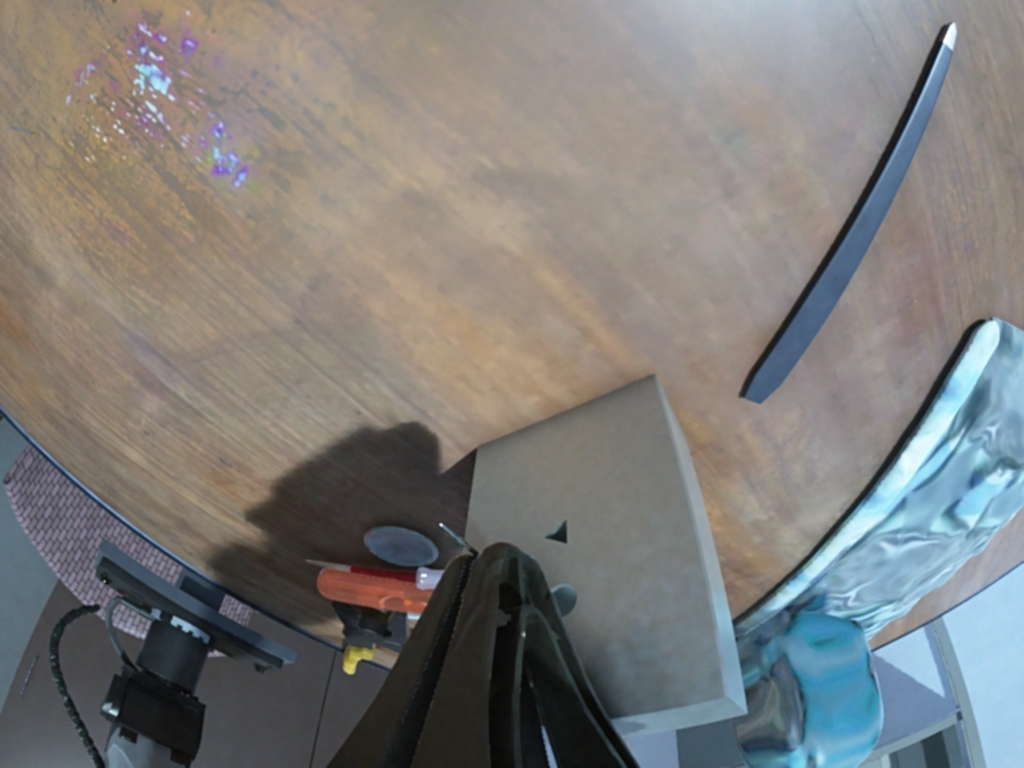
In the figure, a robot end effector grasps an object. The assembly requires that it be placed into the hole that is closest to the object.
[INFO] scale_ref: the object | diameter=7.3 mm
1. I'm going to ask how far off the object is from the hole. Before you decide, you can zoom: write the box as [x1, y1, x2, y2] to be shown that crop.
[430, 480, 640, 690]
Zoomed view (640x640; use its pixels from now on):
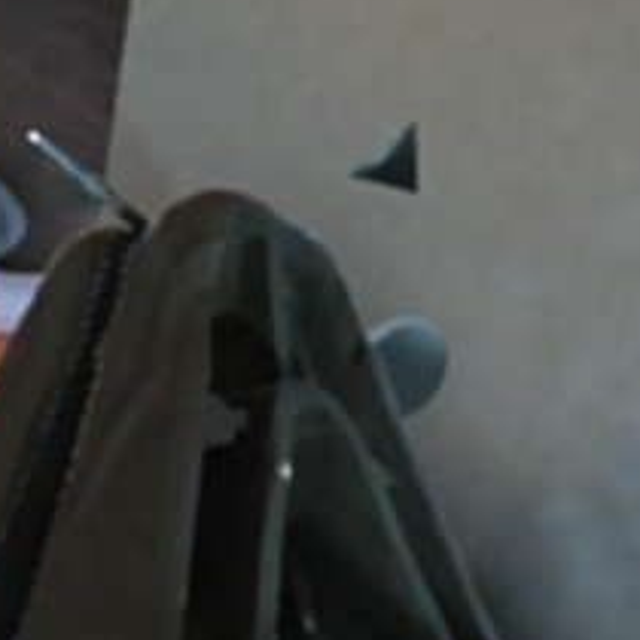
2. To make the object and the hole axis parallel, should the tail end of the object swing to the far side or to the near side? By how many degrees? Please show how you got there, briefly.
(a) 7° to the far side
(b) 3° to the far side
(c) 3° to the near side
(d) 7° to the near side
If it were straight, the object would be seen about 41° from end-on
It's seen about 48° from end-on
Its tail end leans 48 - 41 = 7° to the far side, so its leading end points to the near side
Answer: d
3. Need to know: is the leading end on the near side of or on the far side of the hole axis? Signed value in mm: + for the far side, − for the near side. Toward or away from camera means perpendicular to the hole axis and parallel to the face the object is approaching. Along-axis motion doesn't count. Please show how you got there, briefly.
Leading end at [262, 320], hole at [395, 368]
Gap along the axis ≈ 21.8 mm
Pushed straight in, it lands at [407, 425]
Its miss has a component of 45.0 px to the near side
Scale that way ≈ 10.14 px/mm
Offset = 45.0 / 10.14 = 4.4 mm
Answer: -4.4
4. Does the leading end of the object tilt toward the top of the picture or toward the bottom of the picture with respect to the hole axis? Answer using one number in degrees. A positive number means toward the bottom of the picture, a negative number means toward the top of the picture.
0
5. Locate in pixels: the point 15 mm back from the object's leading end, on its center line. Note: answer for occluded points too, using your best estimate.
[121, 208]
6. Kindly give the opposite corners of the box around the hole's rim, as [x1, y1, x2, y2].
[344, 317, 448, 421]
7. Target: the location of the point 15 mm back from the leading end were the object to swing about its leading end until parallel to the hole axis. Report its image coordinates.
[133, 221]
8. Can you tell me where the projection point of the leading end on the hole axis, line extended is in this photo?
[253, 256]
